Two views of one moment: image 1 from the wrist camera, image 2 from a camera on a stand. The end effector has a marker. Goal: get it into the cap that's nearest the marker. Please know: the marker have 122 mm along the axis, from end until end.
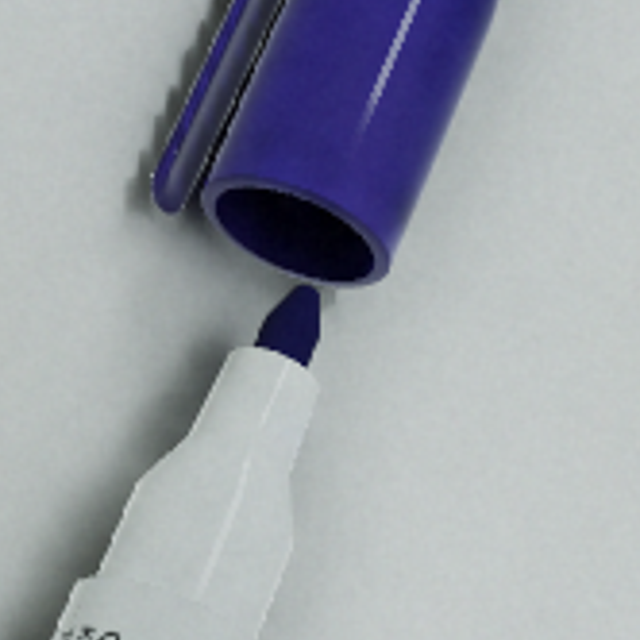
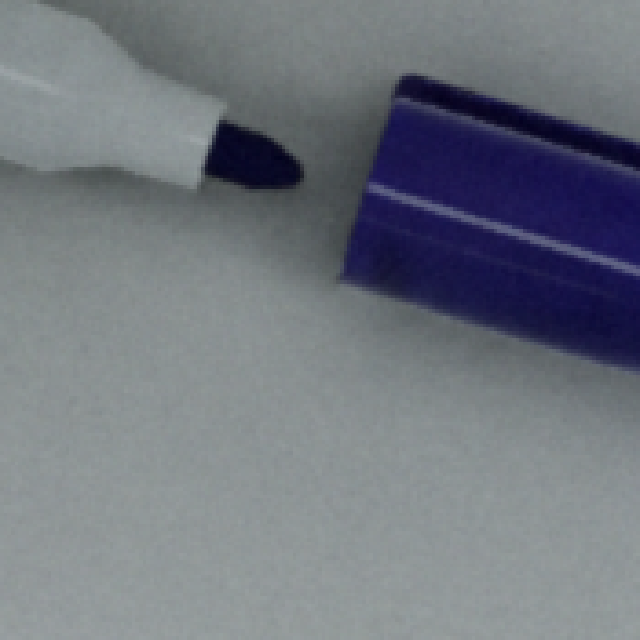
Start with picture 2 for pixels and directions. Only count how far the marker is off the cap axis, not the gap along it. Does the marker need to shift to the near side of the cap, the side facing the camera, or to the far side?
far

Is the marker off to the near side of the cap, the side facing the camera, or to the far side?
near

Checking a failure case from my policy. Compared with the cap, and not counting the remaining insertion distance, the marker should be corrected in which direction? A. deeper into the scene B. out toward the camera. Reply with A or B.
A

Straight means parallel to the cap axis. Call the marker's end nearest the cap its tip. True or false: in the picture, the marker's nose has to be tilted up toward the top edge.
True

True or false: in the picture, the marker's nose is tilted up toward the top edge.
False

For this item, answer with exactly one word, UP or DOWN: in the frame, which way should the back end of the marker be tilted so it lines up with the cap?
DOWN

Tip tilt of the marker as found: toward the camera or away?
As found, the tip is tilted 5° away from the camera.

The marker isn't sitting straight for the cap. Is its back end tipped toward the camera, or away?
Toward

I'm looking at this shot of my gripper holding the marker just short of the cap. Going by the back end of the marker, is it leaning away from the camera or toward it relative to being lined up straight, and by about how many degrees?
Toward the camera, 5°

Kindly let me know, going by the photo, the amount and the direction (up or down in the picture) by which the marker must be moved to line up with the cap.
Up, 0.6 mm

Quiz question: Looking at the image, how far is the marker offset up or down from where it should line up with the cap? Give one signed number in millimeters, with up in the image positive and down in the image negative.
-0.6 mm
